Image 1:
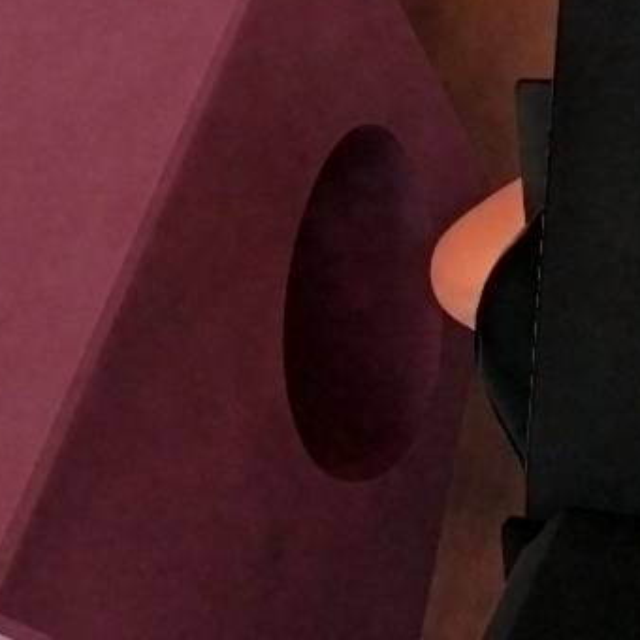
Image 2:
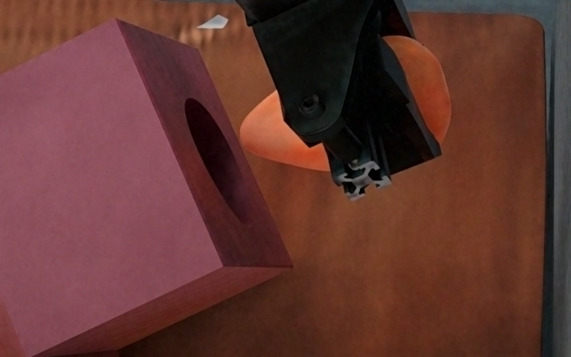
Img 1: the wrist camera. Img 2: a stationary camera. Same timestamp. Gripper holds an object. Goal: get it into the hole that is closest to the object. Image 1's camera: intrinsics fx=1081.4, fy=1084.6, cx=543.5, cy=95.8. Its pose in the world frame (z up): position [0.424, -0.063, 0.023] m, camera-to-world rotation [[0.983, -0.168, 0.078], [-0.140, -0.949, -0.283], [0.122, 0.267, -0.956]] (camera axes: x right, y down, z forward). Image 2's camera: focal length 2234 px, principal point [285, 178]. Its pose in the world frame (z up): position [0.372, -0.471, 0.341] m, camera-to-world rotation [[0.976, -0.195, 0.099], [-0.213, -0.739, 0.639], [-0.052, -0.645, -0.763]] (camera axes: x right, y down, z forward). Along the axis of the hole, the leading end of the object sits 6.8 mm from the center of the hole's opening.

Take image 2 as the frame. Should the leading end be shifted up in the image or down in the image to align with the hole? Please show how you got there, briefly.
Leading end at [240, 138], hole at [219, 160]
Gap along the axis ≈ 6.8 mm
Pushed straight in, it lands at [216, 149]
Its miss has a component of 10.9 px up in the image
Scale that way ≈ 4.03 px/mm
Offset = 10.9 / 4.03 = 2.7 mm
Answer: Down
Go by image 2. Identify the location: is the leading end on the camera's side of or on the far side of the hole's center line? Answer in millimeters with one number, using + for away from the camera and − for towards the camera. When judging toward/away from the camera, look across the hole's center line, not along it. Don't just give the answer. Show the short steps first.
Image 2: leading end at [240, 138], hole at [219, 160]
Image 1: leading end at [430, 275], hole at [375, 304]
Let g be the gap along the axis, d the offset away from image 2's camera, and s the offset downward in image 2
s ≈ -2.7 mm
In image 2 it looks 7.0 mm out along the axis: 0.98 g + 0.22 d = 7.0
In image 1 it looks -2.8 mm across the axis (down is positive): -0.94 d + 0.33 s = -2.8
Solving: g = 6.7 mm, d = 2.0 mm
Answer: 2.0
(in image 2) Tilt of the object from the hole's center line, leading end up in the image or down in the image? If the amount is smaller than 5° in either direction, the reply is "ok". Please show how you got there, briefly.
Leading end at [240, 138]
50 mm back along its center line: [436, 90]
If it were straight, that would be at [421, 51]
The difference has a component of 42.3 px down in the image
At about 4.07 px/mm, that's 42.3 / 4.07 = 10.4 mm
Its rear end leans asin(10.4 / 50) = 12° that way, so its leading end points up in the image
Answer: Up
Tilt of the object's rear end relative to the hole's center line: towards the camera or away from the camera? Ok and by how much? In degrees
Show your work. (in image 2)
If it were straight, the object would be seen about 78° from end-on
It's seen about 88° from end-on
Its rear end leans 88 - 78 = 10° away from the camera, so its leading end points towards the camera
Answer: 10° away
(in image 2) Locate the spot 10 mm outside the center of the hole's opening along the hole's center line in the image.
[255, 143]
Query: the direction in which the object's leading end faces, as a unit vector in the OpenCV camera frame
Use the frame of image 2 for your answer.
[-0.97, 0.24, 0.02]
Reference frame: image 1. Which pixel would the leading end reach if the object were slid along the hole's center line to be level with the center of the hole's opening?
[367, 276]
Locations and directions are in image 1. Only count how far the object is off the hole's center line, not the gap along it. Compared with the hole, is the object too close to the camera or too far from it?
Too close
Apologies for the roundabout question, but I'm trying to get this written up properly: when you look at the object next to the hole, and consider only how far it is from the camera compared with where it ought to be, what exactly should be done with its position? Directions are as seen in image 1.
Move it farther from the camera
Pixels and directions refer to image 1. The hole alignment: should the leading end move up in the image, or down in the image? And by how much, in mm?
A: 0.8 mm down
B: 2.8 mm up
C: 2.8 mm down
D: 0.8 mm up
C
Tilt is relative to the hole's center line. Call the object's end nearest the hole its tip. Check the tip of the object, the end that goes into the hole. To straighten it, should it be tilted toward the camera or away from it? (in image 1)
Away from it
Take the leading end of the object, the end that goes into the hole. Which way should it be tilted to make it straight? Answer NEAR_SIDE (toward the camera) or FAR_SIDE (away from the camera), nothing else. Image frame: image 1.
FAR_SIDE
